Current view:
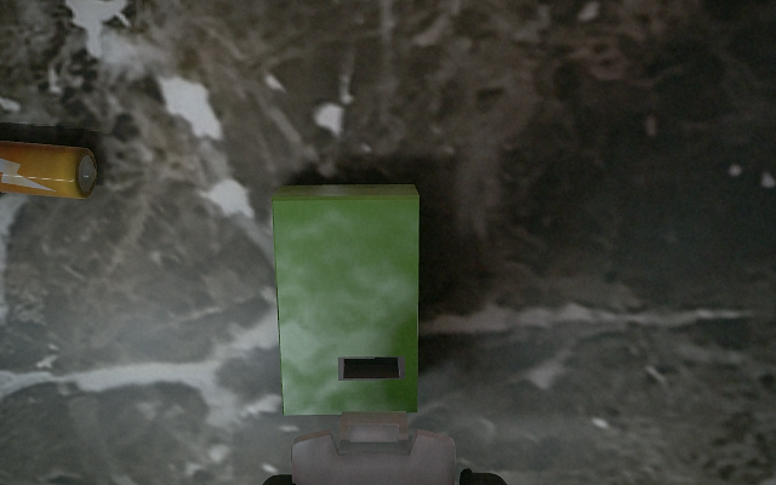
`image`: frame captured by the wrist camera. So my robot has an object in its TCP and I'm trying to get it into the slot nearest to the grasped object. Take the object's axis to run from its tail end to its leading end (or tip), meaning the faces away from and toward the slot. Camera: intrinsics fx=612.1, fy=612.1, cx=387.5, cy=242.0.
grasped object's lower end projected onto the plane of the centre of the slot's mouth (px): [373, 355]
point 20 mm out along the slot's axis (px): [371, 420]
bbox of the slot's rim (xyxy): [342, 357, 399, 378]
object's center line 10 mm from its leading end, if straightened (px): [374, 448]
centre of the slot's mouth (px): [371, 368]
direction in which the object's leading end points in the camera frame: [-0.02, -0.23, 0.97]
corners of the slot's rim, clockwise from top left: [342, 358], [399, 357], [399, 377], [343, 378]
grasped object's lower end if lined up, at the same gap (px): [371, 429]

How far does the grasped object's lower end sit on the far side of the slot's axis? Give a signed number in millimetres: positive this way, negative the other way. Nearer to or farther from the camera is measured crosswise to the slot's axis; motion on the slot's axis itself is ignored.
-3

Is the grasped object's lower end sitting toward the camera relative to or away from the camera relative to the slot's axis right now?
toward
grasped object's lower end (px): [374, 414]
